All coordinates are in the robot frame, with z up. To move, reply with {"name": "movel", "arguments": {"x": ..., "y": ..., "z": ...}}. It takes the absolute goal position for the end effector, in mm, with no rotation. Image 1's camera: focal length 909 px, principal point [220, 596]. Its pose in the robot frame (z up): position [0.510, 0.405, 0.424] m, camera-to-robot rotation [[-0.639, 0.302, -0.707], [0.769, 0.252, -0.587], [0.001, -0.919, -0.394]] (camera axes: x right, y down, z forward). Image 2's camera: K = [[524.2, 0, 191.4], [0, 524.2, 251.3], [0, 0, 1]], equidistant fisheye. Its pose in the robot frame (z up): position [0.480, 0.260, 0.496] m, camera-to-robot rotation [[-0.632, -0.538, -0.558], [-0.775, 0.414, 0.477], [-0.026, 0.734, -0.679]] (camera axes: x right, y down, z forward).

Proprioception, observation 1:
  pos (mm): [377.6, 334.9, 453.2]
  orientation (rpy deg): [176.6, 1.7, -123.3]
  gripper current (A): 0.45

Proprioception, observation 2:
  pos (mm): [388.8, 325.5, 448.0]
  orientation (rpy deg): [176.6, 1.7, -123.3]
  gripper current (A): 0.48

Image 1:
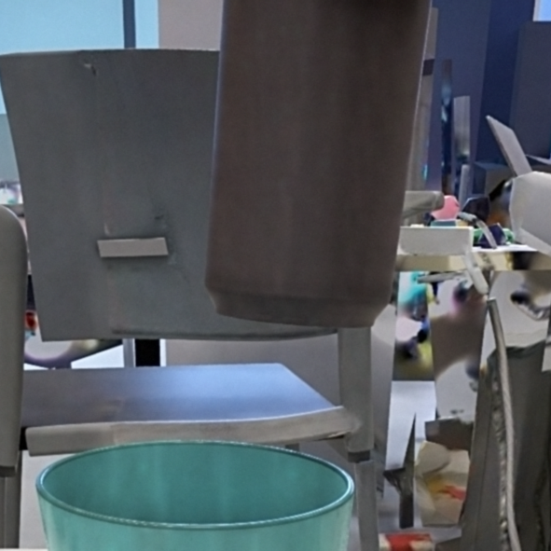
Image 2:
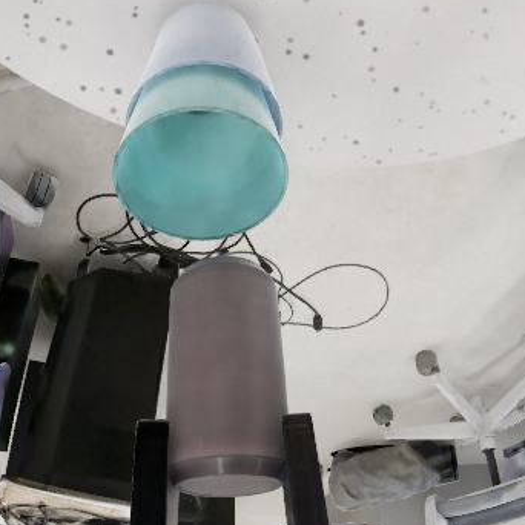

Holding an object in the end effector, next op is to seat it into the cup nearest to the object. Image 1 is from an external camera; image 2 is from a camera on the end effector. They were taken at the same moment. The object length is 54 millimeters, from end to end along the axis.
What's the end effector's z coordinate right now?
448.0 mm

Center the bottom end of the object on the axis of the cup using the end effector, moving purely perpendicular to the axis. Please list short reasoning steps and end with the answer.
Now at [388.8, 325.5, 448.0]
Move by [16.8, -5.2, 0.0]
x: 388.8 + 16.8 = 405.6
y: 325.5 - 5.2 = 320.3
z: 448.0 + 0.0 = 448.0
Answer: {"name": "movel", "arguments": {"x": 405.6, "y": 320.3, "z": 448.0}}

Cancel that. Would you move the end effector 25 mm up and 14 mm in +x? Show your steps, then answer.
Now at [388.8, 325.5, 448.0]
Move by [14.0, 0.0, 25.0]
x: 388.8 + 14.0 = 402.8
y: 325.5 + 0.0 = 325.5
z: 448.0 + 25.0 = 473.0
Answer: {"name": "movel", "arguments": {"x": 402.8, "y": 325.5, "z": 473.0}}
